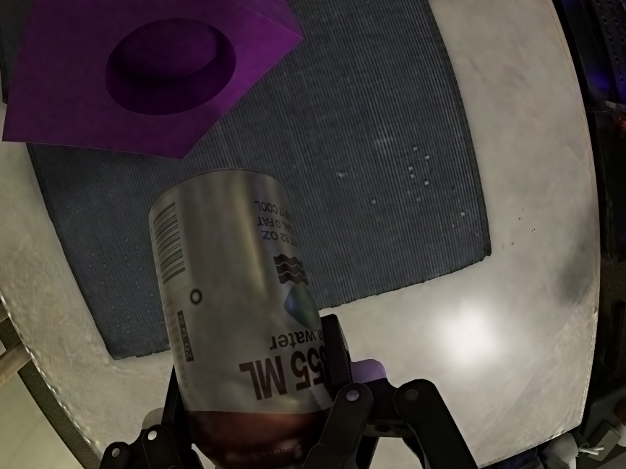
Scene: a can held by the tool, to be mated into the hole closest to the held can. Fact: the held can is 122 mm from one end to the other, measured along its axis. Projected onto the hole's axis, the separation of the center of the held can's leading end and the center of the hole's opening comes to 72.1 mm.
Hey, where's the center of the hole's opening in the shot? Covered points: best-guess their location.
(169, 72)
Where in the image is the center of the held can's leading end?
(214, 198)
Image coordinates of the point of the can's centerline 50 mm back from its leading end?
(236, 297)
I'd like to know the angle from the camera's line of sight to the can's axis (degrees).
60.5°
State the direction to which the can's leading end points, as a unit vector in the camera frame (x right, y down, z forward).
[-0.26, -0.93, 0.24]
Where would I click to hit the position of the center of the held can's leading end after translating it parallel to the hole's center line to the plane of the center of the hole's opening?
(193, 90)
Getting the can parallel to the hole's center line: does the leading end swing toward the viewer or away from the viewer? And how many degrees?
Toward, 3.8°
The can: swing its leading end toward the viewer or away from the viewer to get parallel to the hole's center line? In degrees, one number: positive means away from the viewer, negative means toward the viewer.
-3.8
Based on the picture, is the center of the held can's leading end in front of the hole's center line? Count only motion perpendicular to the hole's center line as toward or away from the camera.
No
